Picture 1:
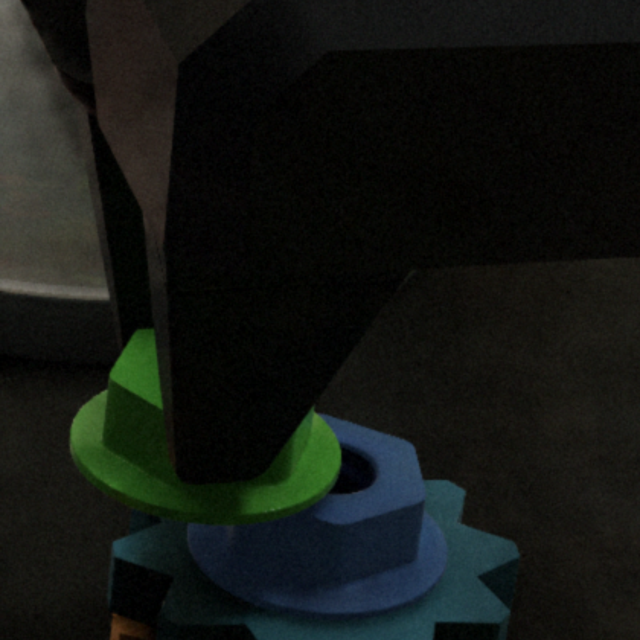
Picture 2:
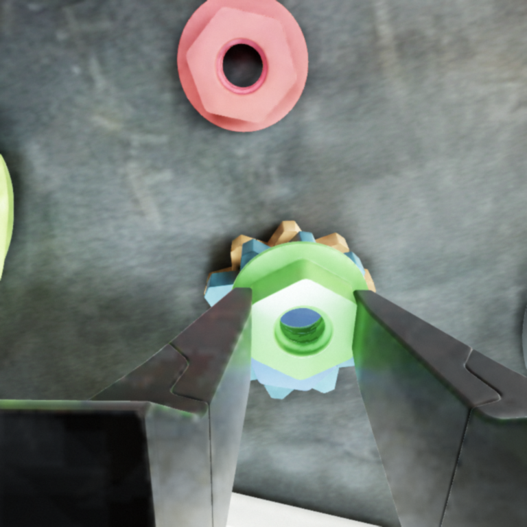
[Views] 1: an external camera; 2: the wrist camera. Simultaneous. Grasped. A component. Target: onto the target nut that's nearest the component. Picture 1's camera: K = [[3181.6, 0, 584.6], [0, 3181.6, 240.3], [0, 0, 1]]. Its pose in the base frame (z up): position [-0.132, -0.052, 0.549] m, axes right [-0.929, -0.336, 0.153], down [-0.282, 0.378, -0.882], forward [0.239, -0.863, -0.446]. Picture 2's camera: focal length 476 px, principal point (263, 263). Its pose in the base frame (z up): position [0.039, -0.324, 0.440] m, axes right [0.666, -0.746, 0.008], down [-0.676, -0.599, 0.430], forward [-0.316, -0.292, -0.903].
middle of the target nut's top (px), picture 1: (327, 466)
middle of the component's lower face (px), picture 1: (205, 454)
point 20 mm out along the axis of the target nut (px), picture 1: (346, 330)
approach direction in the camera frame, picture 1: [-0.15, 0.88, 0.45]
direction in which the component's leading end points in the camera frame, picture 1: [-0.16, 0.88, 0.44]
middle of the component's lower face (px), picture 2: (299, 304)
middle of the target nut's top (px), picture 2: (294, 352)
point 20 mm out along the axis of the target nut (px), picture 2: (299, 405)
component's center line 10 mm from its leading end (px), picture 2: (302, 326)
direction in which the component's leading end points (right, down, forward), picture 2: [-0.01, -0.43, 0.90]
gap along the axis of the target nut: 2.7 mm
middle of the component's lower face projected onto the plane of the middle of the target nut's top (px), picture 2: (298, 298)
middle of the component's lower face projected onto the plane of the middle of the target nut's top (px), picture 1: (203, 472)
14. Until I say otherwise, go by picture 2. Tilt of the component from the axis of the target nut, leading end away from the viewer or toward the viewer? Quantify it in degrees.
0°
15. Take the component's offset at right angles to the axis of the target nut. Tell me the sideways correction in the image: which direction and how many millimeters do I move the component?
Left, 2.8 mm
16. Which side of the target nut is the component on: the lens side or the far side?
the lens side
